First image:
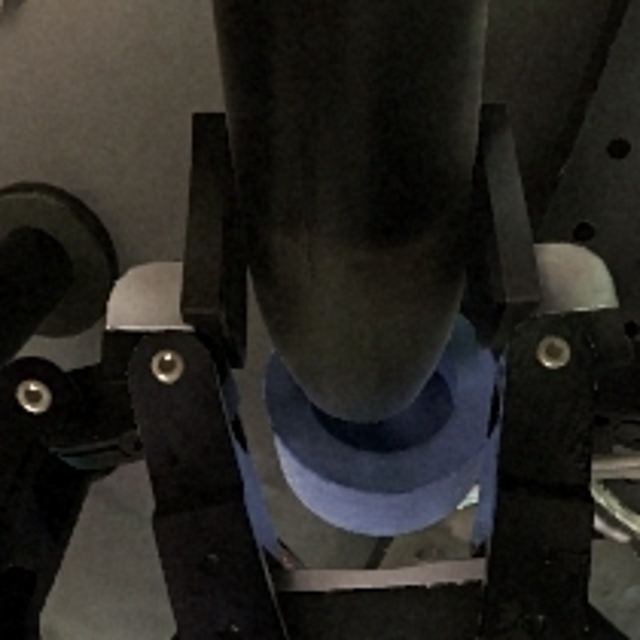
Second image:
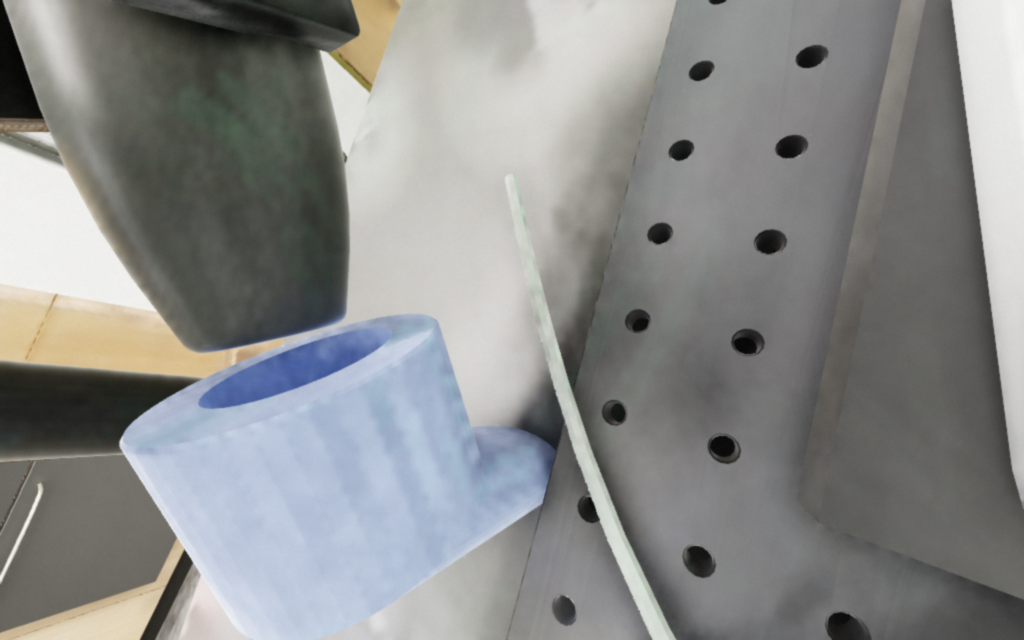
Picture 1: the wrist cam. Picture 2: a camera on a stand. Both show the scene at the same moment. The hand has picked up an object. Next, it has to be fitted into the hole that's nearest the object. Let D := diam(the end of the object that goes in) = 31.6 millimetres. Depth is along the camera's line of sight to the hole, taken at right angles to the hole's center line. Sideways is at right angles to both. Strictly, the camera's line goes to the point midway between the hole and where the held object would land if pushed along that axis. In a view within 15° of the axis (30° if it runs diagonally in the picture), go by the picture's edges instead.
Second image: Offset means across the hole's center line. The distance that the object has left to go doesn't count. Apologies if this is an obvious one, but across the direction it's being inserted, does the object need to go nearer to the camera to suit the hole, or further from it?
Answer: nearer
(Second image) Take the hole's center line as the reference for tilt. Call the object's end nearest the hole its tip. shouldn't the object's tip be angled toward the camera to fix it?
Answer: no
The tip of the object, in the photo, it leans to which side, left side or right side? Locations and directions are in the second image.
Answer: left
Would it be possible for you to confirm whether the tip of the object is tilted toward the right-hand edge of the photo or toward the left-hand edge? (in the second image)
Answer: It is tilted toward the left-hand edge.
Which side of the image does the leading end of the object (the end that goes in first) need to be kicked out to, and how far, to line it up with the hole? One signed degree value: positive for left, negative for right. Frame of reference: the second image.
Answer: -7°
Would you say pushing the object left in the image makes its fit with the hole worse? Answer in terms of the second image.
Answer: Yes
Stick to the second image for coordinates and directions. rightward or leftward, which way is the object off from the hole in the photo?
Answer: leftward
